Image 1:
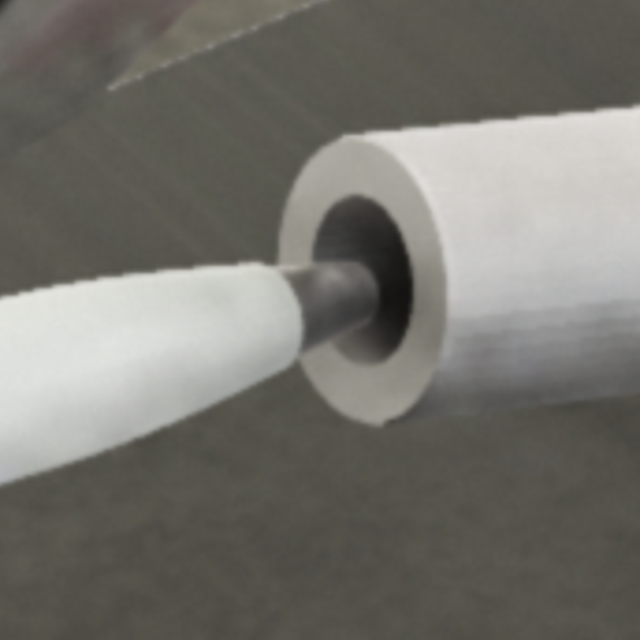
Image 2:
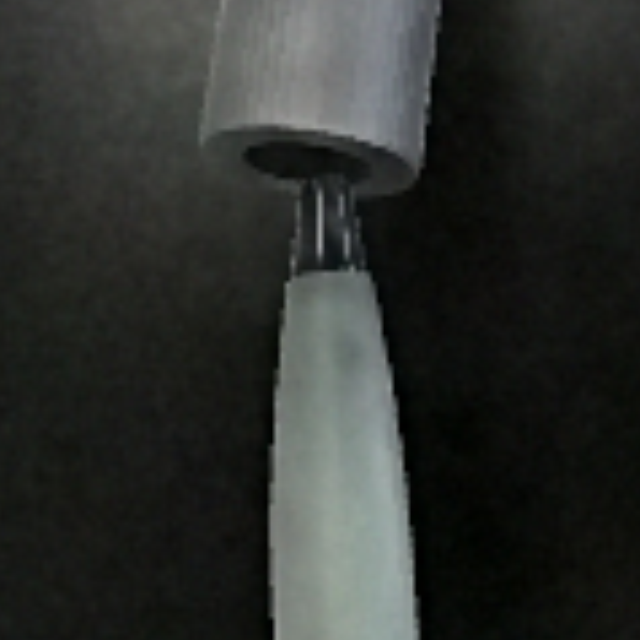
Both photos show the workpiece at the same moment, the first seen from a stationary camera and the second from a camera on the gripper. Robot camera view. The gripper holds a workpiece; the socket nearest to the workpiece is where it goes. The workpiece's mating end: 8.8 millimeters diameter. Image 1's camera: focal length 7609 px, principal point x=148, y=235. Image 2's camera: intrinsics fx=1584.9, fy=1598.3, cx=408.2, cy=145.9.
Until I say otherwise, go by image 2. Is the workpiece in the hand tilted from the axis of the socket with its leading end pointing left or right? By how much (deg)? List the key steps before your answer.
Leading end at x=324, y=180
30 mm back along its center line: x=342, y=560
If it were straight, that would be at x=273, y=557
The difference has a component of 68.8 px right
At about 13.11 px/mm, that's 68.8 / 13.11 = 5.2 mm
Its back end leans asin(5.2 / 30) = 10° that way, so its leading end points left
Answer: Left, 10°
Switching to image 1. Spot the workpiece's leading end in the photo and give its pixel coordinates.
x=359, y=291
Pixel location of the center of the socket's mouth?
x=361, y=280
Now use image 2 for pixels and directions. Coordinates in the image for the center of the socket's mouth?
x=308, y=164
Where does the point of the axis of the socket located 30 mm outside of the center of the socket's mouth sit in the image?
x=255, y=538
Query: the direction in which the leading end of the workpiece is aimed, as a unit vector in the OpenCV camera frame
[-0.06, -0.95, 0.30]
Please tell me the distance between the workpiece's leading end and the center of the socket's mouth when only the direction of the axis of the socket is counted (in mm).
1.3 mm
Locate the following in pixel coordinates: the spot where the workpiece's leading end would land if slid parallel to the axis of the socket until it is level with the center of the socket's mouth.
x=326, y=165
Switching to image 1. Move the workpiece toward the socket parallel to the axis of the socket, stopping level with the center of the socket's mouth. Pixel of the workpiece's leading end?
x=375, y=290
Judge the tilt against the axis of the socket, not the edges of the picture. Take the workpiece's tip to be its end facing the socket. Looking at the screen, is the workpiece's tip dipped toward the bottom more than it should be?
No
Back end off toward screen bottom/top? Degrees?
Toward screen bottom, 7°
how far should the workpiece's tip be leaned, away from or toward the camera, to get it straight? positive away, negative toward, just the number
-8°
